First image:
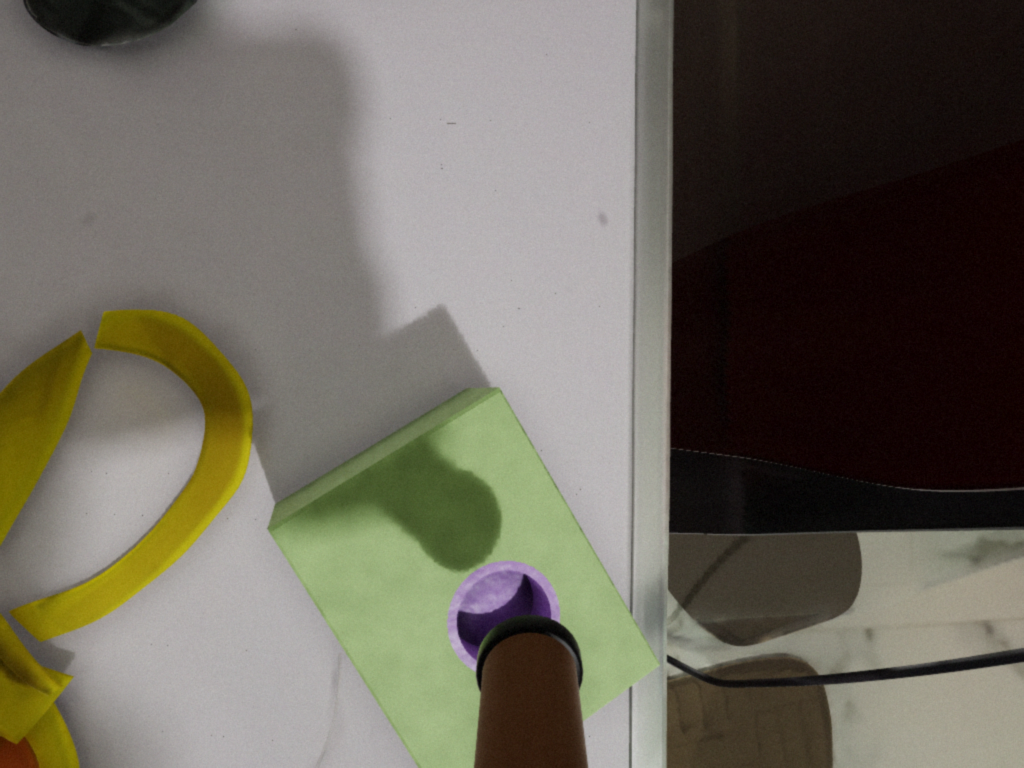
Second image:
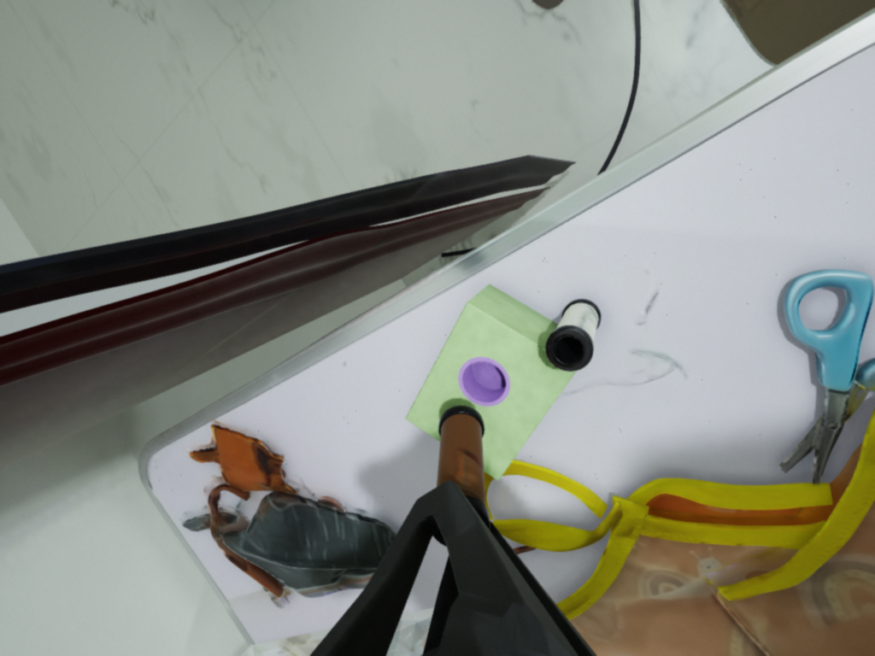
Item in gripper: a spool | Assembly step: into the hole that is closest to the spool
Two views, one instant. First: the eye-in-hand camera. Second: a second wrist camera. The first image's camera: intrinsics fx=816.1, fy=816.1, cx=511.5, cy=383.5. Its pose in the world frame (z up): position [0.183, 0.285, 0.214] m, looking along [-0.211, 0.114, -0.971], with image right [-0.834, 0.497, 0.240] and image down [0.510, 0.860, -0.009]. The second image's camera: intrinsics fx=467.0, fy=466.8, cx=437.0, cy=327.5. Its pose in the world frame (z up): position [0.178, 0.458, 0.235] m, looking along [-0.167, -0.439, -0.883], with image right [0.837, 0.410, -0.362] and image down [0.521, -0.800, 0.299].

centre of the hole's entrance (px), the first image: [504, 619]
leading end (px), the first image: [529, 660]
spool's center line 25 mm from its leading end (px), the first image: [533, 754]
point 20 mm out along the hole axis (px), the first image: [528, 646]
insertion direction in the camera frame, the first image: [-0.24, 0.01, 0.97]
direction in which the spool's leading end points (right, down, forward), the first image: [0.00, -0.23, 0.97]
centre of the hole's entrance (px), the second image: [483, 382]
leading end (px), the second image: [461, 424]
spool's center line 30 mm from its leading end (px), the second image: [461, 472]
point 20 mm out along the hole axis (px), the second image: [471, 400]
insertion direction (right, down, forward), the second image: [0.36, -0.30, 0.88]
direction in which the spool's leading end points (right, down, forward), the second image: [0.04, -0.38, 0.92]
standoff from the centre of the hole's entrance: 33.9 mm
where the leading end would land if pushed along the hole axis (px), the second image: [483, 389]
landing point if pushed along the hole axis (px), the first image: [488, 610]

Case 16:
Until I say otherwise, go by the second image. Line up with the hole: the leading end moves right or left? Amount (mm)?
left, 0.2 mm

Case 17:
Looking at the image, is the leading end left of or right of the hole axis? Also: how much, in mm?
right, 0.2 mm

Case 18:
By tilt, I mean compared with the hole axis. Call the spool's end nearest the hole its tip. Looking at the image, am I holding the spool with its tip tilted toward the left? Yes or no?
Yes

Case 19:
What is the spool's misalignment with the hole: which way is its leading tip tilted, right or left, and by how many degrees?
Left, 19 degrees

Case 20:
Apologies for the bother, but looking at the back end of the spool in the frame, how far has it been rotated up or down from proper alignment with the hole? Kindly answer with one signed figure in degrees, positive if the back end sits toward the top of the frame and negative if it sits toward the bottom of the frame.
-4°

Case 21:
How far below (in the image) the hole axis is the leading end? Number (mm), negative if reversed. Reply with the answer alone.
+4.1

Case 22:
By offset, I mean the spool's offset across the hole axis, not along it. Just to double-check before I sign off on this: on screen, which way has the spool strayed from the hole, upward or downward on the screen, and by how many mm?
Downward, 4.1 mm

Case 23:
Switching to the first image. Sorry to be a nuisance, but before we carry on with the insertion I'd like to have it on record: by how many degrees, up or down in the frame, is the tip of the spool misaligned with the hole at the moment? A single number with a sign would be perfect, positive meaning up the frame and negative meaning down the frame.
+14°

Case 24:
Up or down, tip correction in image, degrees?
Down 14°

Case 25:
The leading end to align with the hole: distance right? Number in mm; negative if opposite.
+3.6
